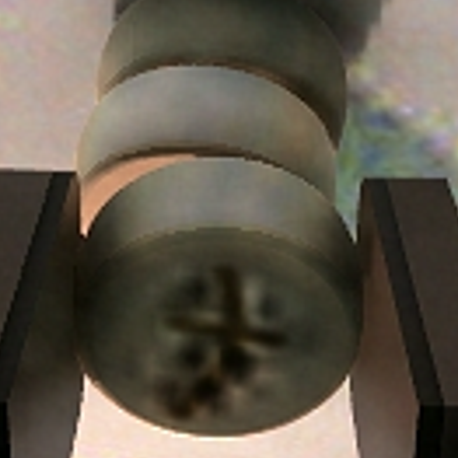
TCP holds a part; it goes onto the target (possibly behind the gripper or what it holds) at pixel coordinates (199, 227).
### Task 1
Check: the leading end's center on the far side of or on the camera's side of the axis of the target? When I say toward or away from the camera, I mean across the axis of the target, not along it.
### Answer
camera's side

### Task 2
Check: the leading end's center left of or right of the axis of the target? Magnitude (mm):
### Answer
right, 2 mm

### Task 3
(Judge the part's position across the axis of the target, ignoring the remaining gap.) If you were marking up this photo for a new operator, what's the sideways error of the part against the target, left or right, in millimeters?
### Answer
Right, 2 mm

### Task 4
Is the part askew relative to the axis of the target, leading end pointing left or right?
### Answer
left

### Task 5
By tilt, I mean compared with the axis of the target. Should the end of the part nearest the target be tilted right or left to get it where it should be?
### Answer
right

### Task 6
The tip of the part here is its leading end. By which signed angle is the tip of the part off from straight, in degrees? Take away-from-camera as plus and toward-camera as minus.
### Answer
+17°

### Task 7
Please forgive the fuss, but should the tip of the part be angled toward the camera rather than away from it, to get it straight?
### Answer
Yes
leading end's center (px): (219, 264)
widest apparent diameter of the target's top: 258 px
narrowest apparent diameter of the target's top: 149 px
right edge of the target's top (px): (327, 243)
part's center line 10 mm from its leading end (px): (218, 341)
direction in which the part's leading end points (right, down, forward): [-0.05, -0.60, 0.80]
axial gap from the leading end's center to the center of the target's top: 7 mm
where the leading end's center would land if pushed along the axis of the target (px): (226, 199)
